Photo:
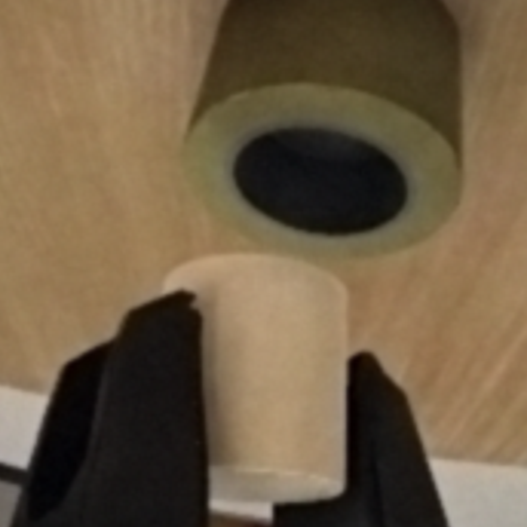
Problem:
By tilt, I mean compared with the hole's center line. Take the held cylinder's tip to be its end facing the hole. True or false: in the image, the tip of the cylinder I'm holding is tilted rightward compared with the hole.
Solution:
False
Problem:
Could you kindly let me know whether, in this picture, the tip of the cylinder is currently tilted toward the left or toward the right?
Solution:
The tip is tilted toward the left.
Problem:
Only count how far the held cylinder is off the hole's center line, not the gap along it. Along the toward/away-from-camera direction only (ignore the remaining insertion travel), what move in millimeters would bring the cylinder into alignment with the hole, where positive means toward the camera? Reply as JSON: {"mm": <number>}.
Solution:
{"mm": -7}
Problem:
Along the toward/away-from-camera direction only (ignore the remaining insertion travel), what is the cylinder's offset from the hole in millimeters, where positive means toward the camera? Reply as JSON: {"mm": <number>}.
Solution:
{"mm": 7}
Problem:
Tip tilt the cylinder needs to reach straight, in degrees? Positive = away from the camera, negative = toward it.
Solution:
+4.0°
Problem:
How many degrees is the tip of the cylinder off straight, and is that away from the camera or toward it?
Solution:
4.0°, toward the camera
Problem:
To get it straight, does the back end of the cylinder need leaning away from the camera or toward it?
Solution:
Toward the camera
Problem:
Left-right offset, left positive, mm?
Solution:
7 mm
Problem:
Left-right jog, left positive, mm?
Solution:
-7 mm
